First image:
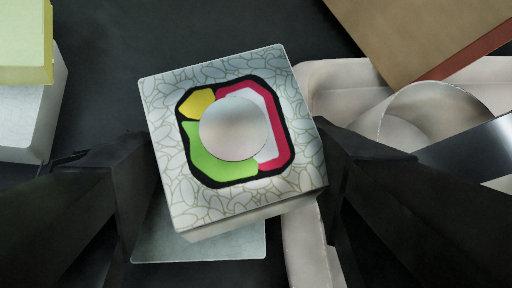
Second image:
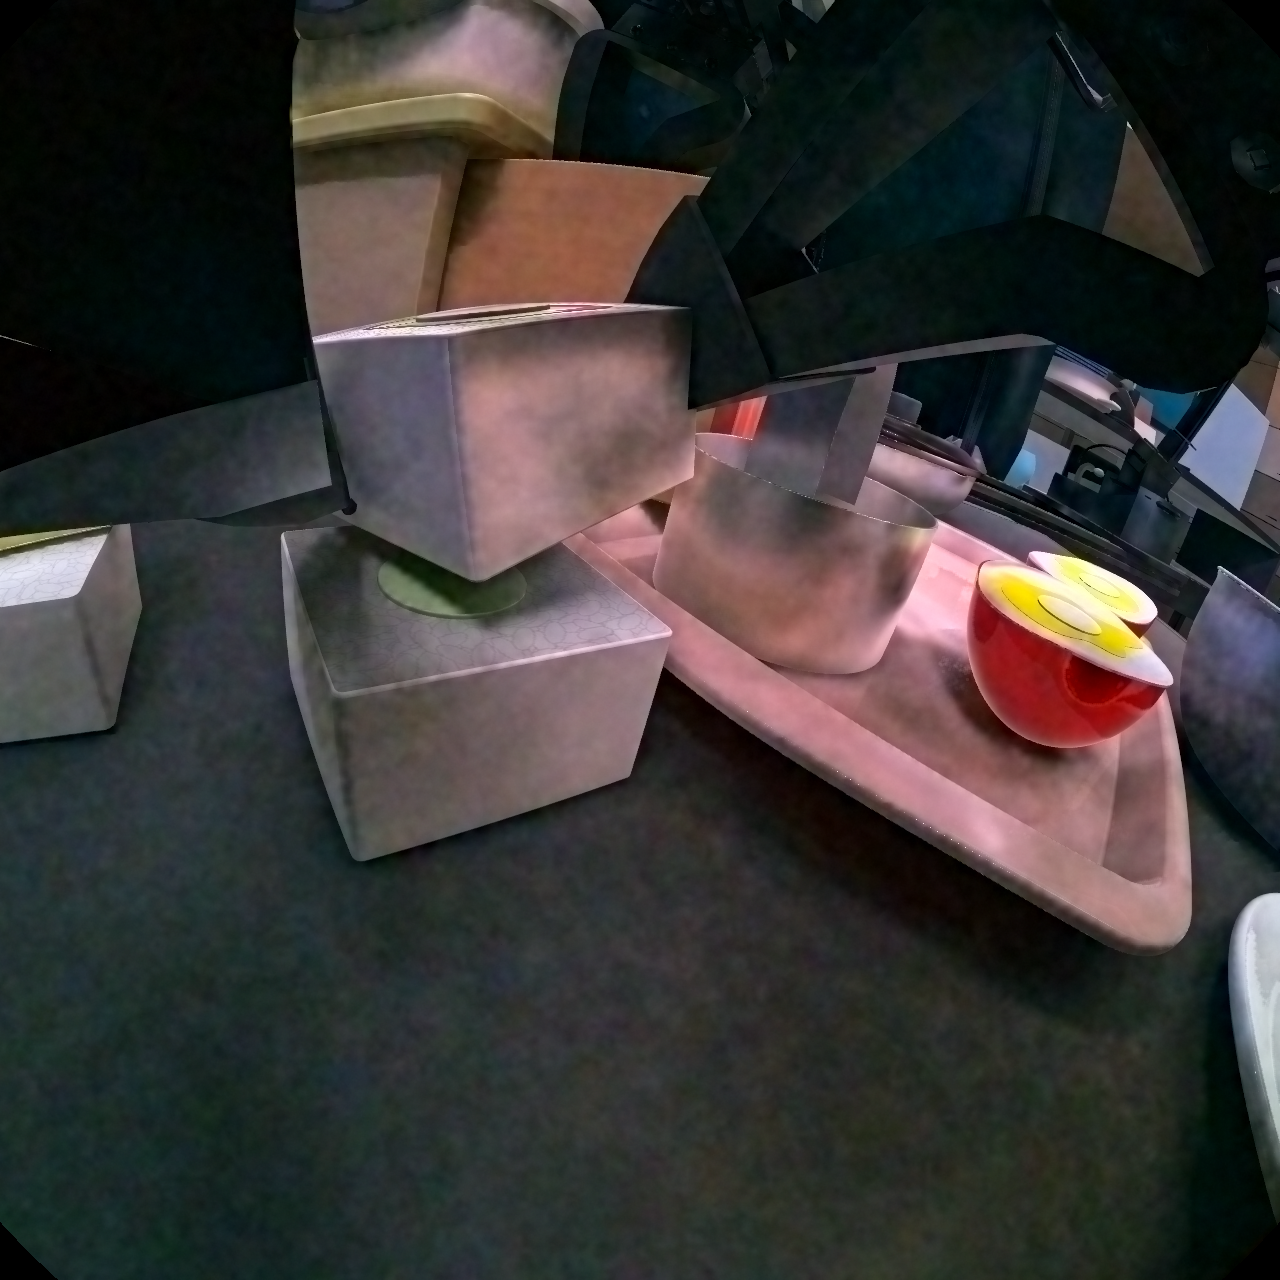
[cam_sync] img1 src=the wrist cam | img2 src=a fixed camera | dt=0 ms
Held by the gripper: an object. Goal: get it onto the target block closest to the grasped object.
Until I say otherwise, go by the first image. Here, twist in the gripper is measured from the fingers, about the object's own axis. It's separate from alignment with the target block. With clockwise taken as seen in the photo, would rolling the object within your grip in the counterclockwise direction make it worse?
Yes

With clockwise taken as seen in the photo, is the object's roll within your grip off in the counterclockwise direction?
Yes

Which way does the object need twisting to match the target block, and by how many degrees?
Clockwise, 15.5°

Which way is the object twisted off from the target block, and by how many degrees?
Counterclockwise, 15.5°

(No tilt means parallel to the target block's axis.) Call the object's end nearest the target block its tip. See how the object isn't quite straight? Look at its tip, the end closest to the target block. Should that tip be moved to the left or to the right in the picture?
Left

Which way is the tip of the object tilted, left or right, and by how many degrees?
Right, 13.5 degrees

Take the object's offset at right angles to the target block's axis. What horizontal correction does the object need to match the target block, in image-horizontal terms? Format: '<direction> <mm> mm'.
left 8.1 mm

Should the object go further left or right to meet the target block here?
left

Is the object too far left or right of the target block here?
right

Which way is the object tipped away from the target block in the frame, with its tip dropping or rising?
dropping

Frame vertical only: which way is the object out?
Toward the top

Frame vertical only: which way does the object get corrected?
Toward the bottom

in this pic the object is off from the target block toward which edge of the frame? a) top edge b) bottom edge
a
